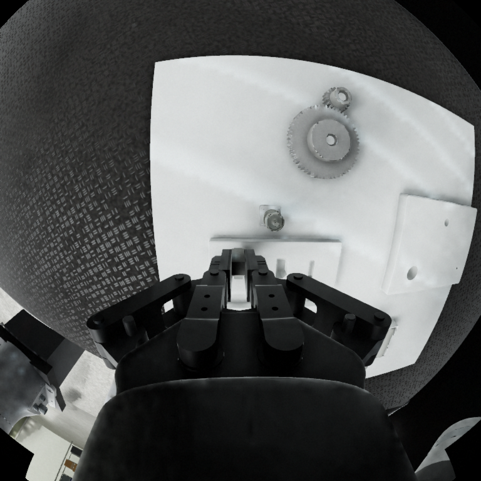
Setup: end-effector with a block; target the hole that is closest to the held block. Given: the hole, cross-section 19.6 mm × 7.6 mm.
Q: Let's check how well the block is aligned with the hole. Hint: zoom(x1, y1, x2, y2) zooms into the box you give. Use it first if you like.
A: zoom(180, 190, 280, 290)
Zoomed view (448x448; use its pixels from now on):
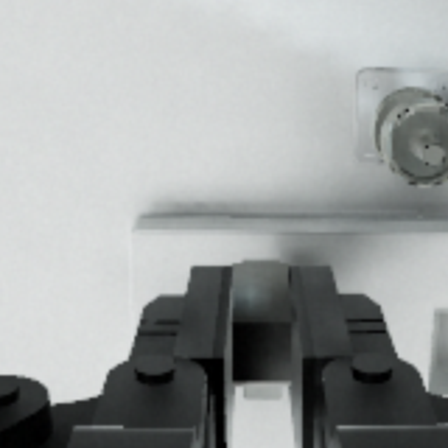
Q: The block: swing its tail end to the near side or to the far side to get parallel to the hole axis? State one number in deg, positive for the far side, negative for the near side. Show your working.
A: Leading end at (261, 309)
20 mm back along its center line: (261, 342)
If it were straight, that would be at (261, 356)
The difference has a component of 14.2 px to the near side
At about 5.69 px/mm, that's 14.2 / 5.69 = 2.5 mm
Its tail end leans asin(2.5 / 20) = 7° that way, so its leading end points to the far side
Final answer: 7
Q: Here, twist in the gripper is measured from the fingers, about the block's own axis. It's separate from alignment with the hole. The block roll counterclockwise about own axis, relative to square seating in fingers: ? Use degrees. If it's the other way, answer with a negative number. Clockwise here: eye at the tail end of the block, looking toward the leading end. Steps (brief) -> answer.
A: Across its leading end, its midline runs from (242, 309) to (280, 309)
Square in the fingers, that would run from (242, 309) to (280, 309)
So it's rolled about 0°
Final answer: 0
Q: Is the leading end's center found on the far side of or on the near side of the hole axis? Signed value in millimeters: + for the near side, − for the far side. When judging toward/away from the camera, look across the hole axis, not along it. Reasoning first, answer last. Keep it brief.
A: Leading end at (261, 309), hole at (263, 354)
Gap along the axis ≈ 7.6 mm
Pushed straight in, it lands at (261, 293)
Its miss has a component of 60.1 px to the near side
Scale that way ≈ 4.88 px/mm
Offset = 60.1 / 4.88 = 12.3 mm
Final answer: 12.3
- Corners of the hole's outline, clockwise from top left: (243, 306), (284, 306), (282, 399), (243, 399)
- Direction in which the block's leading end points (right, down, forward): [-0.01, -0.18, 0.98]
